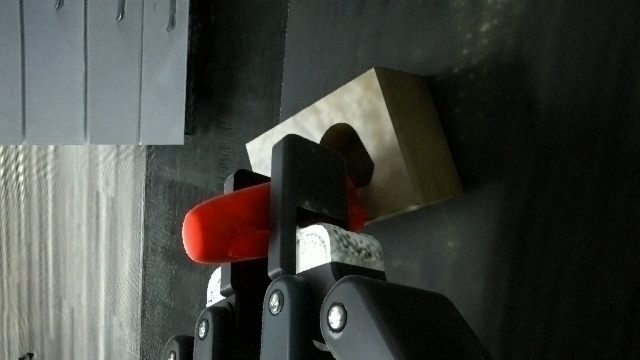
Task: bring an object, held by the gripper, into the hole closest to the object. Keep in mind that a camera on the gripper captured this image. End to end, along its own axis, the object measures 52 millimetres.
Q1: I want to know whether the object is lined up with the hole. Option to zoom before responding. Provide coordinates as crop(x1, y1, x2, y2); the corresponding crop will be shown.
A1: crop(150, 40, 470, 360)
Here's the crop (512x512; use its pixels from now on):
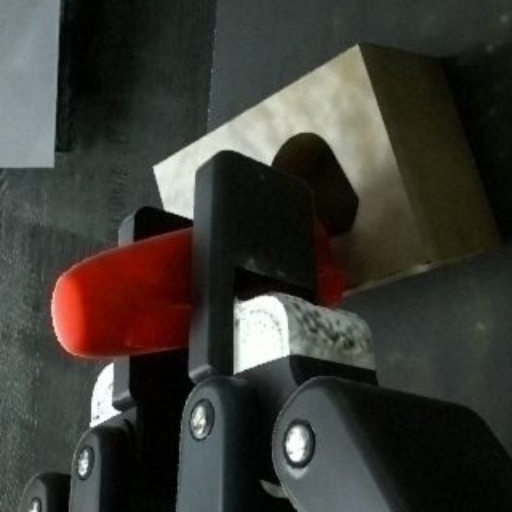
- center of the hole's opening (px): (307, 194)
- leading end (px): (307, 266)
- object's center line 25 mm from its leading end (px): (207, 287)
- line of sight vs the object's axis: 44°
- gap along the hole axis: 1.1 mm
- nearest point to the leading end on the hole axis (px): (303, 194)
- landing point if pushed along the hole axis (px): (311, 265)

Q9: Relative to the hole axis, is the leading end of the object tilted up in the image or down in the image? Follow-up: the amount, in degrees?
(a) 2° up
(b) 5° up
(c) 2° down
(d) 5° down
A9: a

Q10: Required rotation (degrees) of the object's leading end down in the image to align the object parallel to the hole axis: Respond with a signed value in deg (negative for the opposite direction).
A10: 2

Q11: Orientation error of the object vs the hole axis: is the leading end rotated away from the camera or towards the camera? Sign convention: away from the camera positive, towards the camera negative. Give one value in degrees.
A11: -5

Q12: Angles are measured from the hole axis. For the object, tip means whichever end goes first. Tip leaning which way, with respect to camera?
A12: Toward the camera.
